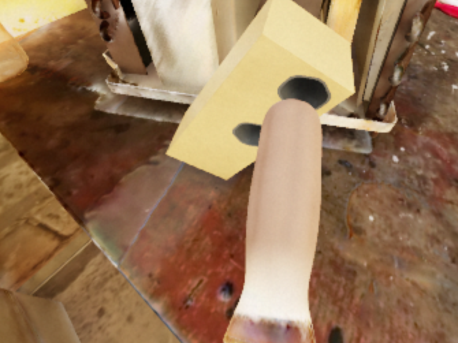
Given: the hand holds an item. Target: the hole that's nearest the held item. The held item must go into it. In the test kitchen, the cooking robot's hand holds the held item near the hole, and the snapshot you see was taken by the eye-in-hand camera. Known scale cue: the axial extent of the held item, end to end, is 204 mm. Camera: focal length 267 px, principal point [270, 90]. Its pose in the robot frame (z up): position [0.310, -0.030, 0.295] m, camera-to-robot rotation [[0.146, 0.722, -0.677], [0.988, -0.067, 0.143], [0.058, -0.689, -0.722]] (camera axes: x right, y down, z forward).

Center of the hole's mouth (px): [303, 94]
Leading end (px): [293, 108]
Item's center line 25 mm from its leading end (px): [289, 148]
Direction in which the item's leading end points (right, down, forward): [0.13, -0.78, 0.62]
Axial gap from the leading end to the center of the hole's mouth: 31 mm
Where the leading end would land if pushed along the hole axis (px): [297, 72]
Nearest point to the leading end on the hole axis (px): [300, 130]
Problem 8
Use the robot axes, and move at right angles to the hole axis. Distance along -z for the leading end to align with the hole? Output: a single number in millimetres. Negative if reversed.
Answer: 19
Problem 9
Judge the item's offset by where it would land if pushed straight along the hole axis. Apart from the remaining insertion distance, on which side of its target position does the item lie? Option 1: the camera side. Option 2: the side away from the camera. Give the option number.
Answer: 1
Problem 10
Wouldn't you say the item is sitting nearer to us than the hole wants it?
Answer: Yes
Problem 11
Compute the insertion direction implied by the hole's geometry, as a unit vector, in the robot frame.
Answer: [-0.96, 0.29, 0.00]
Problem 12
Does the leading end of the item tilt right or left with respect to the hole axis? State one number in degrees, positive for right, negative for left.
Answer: -1
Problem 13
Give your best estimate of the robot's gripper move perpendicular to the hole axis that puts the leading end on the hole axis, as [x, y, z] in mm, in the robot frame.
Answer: [2.0, 6.6, -19.4]
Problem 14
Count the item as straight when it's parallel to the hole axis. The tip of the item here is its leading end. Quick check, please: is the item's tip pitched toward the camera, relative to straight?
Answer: Yes
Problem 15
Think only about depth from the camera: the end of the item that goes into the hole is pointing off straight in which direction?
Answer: Toward the camera
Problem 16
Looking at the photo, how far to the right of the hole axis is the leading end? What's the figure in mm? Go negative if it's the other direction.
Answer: -6
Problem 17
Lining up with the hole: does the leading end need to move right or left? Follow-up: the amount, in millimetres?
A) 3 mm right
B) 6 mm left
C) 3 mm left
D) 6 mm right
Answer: D
